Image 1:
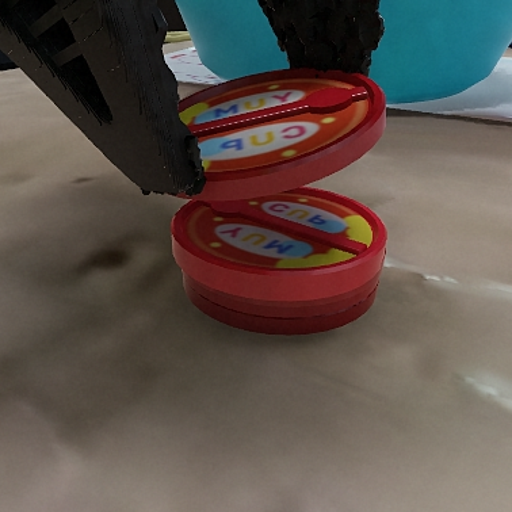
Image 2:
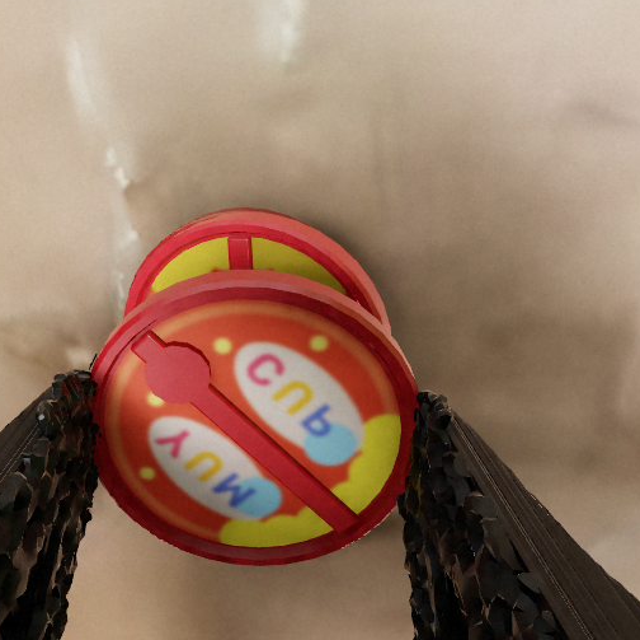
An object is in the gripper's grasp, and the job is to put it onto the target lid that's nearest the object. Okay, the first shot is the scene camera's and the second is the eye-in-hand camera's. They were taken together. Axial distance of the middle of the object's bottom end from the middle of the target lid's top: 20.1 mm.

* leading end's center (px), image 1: (260, 135)
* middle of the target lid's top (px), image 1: (279, 220)
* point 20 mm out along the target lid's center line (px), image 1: (284, 131)
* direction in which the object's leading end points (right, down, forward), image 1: [0.19, 0.71, 0.67]
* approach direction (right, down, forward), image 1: [-0.03, 0.82, 0.58]
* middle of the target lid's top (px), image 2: (245, 355)
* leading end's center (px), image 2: (249, 421)
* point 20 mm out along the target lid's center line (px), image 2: (209, 407)
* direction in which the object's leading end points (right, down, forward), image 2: [0.11, -0.39, 0.92]
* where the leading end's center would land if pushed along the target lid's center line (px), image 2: (280, 366)
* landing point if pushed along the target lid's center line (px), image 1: (257, 227)
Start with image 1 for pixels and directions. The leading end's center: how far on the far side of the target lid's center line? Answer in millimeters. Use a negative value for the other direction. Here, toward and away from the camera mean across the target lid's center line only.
-4.3
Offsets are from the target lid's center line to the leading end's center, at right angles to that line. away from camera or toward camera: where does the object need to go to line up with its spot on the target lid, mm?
away from camera, 4.3 mm
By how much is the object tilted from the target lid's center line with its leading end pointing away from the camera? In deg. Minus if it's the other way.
8
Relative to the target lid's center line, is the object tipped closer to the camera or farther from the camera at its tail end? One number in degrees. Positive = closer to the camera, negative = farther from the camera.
8
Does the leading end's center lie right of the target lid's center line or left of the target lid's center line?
left
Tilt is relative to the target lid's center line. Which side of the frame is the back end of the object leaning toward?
Left
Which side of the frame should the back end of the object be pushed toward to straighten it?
Right
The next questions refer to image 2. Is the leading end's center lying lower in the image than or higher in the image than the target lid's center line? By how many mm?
lower, 1.1 mm
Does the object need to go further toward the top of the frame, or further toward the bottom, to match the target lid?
Further toward the top
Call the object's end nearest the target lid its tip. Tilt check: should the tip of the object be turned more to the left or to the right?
right
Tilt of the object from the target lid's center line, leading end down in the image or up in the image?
up
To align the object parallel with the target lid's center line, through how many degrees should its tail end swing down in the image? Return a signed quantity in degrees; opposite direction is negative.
-4
